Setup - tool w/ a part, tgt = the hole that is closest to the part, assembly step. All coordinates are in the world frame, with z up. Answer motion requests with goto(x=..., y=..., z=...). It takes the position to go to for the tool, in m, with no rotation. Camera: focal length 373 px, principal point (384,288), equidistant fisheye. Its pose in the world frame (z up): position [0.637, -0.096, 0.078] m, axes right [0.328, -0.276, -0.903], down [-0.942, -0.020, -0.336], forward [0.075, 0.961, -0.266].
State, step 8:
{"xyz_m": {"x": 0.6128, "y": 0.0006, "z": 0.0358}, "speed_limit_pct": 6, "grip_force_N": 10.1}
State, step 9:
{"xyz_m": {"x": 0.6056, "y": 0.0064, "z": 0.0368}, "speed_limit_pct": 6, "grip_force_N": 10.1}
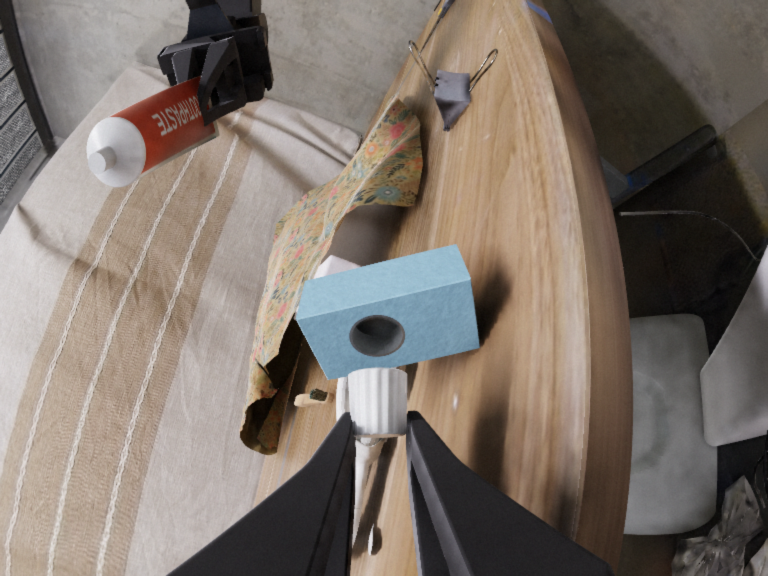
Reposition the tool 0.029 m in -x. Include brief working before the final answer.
Now at {"x": 0.6056, "y": 0.0064, "z": 0.0368}
Move by {"x": -0.0290, "y": 0.0000, "z": 0.0000}
x: 0.6056 - 0.0290 = 0.5766
y: 0.0064 + 0.0000 = 0.0064
z: 0.0368 + 0.0000 = 0.0368
Answer: goto(x=0.5766, y=0.0064, z=0.0368)
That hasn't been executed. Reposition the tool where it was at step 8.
goto(x=0.6128, y=0.0006, z=0.0358)
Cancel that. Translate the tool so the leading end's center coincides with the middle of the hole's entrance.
goto(x=0.6144, y=0.0337, z=0.0323)
